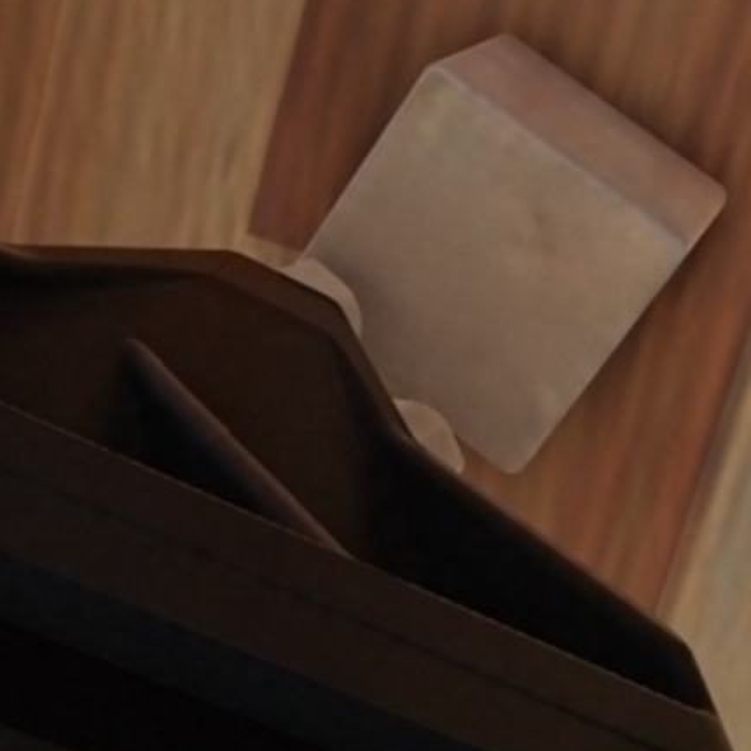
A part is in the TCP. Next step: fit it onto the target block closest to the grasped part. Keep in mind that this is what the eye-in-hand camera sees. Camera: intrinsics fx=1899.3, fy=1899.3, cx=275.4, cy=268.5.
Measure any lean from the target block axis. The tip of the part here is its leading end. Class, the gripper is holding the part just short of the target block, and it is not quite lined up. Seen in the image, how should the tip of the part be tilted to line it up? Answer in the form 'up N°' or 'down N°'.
up 2°
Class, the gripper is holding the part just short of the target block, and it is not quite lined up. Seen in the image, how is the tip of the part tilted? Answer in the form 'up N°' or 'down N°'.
down 2°
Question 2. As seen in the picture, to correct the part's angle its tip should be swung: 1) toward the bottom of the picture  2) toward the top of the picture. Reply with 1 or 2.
2
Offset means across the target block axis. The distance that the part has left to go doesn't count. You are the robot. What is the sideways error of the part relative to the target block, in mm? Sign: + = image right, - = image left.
-13 mm
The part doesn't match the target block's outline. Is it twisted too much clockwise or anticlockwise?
clockwise
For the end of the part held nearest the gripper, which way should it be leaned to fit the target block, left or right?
right
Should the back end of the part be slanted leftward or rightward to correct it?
It should be slanted rightward.
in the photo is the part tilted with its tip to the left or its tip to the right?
right
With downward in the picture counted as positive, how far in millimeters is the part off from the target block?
+14 mm
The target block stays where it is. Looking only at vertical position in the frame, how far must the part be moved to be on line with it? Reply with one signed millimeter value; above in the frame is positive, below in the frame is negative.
+14 mm
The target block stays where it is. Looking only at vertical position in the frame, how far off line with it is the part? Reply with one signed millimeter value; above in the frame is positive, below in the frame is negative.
-14 mm
